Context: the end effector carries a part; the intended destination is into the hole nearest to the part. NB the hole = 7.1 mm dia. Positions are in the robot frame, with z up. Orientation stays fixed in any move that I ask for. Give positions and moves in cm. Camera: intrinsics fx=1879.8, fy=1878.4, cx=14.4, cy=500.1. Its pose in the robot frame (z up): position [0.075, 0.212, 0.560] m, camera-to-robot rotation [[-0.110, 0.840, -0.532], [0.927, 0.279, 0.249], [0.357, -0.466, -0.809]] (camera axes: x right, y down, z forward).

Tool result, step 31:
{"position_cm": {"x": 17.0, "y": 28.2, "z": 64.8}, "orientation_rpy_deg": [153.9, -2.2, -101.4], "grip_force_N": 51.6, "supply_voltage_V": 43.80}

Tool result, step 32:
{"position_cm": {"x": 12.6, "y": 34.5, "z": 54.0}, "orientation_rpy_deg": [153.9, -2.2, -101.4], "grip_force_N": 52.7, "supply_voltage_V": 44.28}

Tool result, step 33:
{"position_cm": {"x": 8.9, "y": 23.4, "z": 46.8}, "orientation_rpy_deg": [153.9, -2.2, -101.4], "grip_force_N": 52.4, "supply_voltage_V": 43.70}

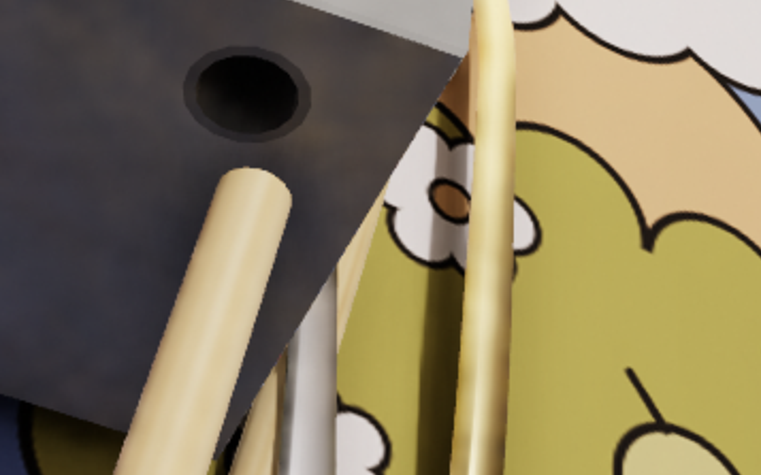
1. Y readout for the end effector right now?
23.4 cm
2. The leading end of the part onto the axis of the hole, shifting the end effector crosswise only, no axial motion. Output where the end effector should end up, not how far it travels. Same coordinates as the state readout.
{"x": 8.9, "y": 23.1, "z": 47.2}
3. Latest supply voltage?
43.70 V
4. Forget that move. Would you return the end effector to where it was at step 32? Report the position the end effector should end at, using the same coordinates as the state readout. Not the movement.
{"x": 12.6, "y": 34.5, "z": 54.0}
